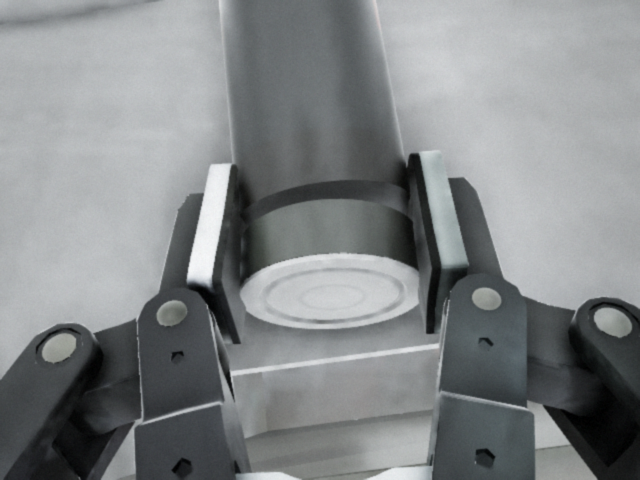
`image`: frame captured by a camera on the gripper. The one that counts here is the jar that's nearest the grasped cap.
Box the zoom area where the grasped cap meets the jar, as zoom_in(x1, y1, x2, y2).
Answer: zoom_in(170, 50, 540, 420)
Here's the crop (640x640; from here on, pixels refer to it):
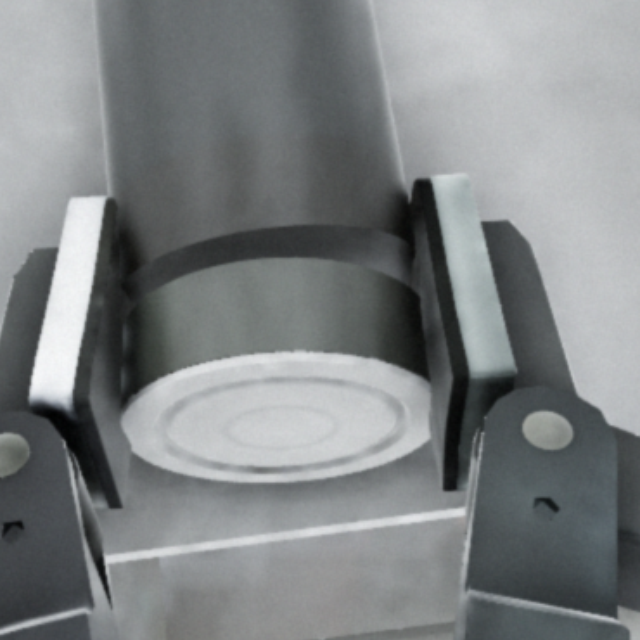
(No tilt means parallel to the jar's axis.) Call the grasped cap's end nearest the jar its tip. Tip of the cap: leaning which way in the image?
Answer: Right
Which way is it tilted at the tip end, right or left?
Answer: right
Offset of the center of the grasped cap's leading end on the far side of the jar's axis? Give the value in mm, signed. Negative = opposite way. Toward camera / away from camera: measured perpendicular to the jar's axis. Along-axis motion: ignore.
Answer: 0.7
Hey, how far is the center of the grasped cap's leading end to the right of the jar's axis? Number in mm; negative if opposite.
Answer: 0.1
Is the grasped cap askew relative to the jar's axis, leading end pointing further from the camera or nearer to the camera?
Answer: Further
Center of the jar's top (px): (268, 287)
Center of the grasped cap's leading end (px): (276, 339)
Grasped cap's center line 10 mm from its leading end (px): (280, 409)
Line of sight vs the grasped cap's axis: 63.0°
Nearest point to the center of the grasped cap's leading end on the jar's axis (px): (275, 337)
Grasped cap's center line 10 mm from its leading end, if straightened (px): (286, 412)
